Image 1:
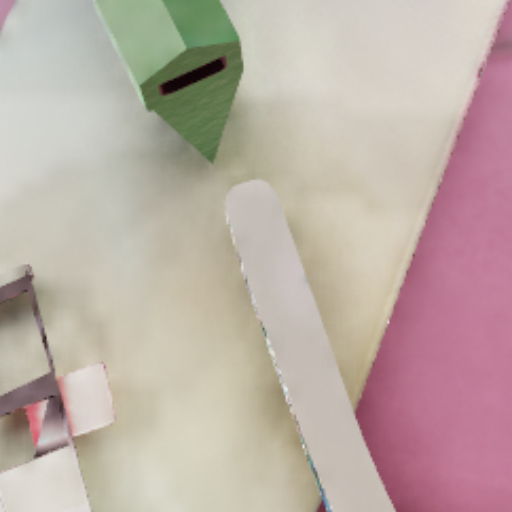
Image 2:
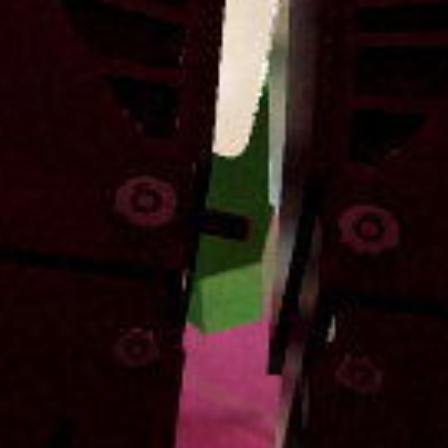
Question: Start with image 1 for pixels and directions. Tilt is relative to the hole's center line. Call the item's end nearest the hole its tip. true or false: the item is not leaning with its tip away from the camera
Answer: true
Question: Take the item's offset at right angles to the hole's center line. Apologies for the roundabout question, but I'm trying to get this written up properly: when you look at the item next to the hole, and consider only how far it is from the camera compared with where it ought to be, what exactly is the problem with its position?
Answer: It's too far from the camera
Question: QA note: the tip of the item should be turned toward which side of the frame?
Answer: Left
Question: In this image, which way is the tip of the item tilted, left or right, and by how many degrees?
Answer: Right, 7 degrees
